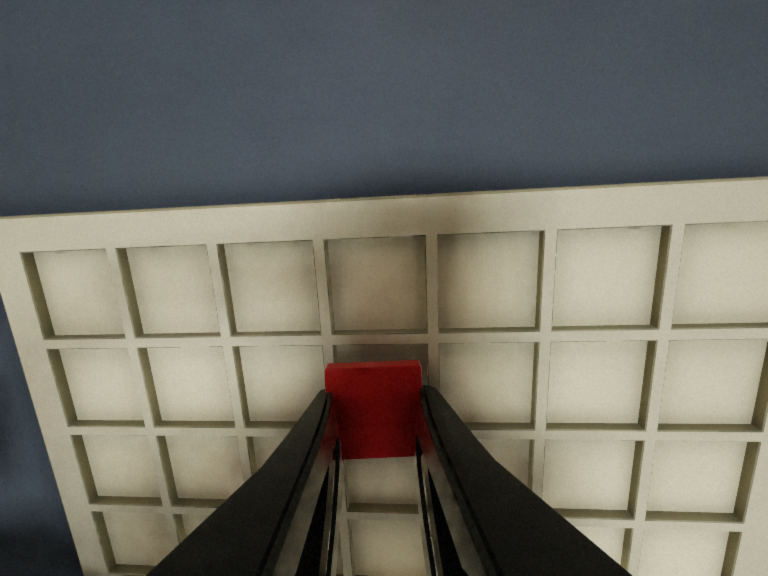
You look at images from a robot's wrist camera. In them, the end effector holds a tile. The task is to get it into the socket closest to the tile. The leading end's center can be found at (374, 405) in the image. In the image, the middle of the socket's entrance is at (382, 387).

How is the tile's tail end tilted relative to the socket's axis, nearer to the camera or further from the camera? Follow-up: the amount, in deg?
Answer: 7° nearer
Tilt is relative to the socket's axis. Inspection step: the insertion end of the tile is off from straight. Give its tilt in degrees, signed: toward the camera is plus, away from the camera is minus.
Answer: -7°
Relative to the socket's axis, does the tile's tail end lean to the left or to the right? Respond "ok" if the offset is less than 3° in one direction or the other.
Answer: Right
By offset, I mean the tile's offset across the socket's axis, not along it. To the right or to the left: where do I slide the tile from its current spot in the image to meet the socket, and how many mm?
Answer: To the right, 1 mm
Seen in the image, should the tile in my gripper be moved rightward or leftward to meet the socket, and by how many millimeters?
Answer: Rightward, 1 mm
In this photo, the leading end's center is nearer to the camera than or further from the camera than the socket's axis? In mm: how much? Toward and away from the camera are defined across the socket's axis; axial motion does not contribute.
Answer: 3 mm further
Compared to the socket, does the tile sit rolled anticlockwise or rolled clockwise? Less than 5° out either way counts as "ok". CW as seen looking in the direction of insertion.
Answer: ok
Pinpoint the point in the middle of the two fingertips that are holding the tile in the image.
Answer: (374, 407)
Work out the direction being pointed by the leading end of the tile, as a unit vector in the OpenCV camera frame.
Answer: [-0.03, -0.12, 0.99]
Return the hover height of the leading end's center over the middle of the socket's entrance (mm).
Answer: 5
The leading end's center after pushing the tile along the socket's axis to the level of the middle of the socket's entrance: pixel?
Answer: (376, 395)
